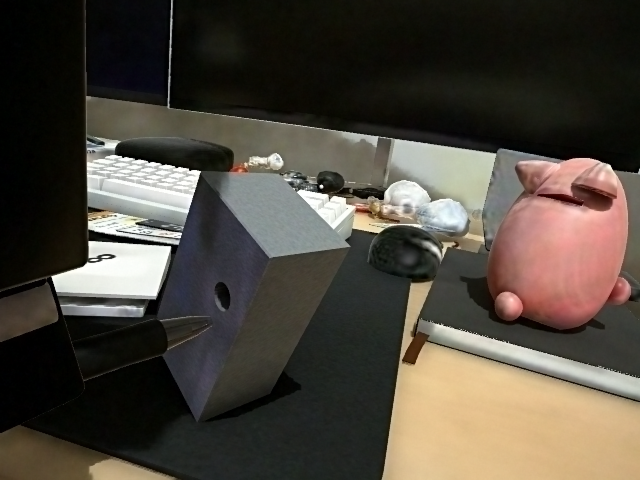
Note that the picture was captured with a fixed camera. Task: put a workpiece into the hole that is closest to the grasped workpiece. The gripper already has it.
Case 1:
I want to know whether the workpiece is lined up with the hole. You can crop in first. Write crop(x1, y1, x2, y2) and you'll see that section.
crop(100, 270, 260, 430)
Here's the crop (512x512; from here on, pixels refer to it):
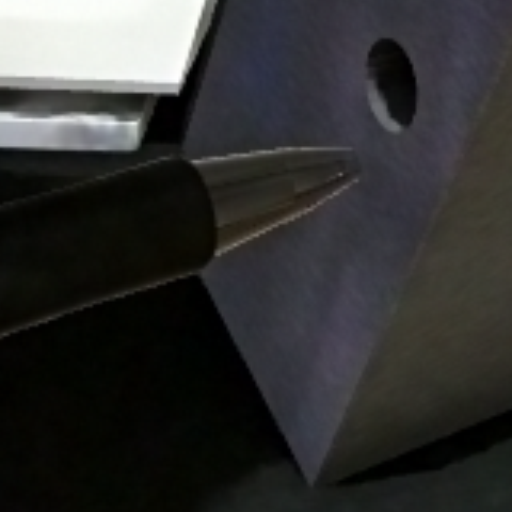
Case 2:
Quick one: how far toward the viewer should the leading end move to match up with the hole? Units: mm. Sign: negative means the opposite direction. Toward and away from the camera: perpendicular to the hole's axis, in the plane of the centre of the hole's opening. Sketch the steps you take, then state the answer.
Leading end at (352, 163), hole at (390, 85)
Gap along the axis ≈ 1.8 mm
Pushed straight in, it lands at (367, 160)
Its miss has a component of 36.6 px away from the viewer
Scale that way ≈ 5.03 px/mm
Offset = 36.6 / 5.03 = 7.3 mm
Final answer: 7.3
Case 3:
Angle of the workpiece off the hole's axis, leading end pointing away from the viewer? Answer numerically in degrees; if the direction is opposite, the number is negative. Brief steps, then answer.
If it were straight, the workpiece would be seen about 61° from end-on
It's seen about 64° from end-on
Its tail end leans 64 - 61 = 3° away from the viewer, so its leading end points toward the viewer
Final answer: -3
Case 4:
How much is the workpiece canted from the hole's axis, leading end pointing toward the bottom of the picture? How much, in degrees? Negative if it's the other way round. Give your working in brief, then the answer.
Leading end at (352, 163)
30 mm back along its center line: (51, 253)
If it were straight, that would be at (53, 234)
The difference has a component of 18.4 px toward the bottom of the picture
At about 11.32 px/mm, that's 18.4 / 11.32 = 1.6 mm
Its tail end leans asin(1.6 / 30) = 3° that way, so its leading end points toward the top of the picture
Final answer: -3
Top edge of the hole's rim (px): (381, 38)
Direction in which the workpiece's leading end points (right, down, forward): [0.73, -0.14, 0.67]
